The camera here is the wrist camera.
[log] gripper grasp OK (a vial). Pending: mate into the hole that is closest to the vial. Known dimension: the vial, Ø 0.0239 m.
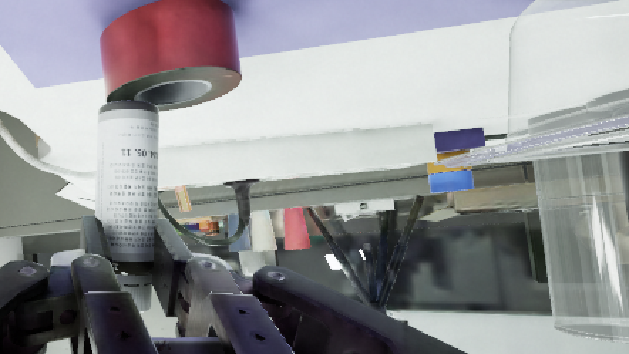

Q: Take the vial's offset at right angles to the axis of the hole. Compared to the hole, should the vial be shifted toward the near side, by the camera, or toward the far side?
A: Toward the far side, 4 mm.
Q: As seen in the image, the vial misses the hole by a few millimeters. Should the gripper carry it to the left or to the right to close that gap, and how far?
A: To the right, 17 mm
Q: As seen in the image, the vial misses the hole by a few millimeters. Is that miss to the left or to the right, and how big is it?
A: To the left, 17 mm
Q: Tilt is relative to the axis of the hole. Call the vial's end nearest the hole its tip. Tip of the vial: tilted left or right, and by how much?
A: Right by 7°
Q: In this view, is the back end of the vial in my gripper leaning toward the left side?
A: Yes
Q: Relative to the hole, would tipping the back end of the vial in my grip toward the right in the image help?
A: Yes
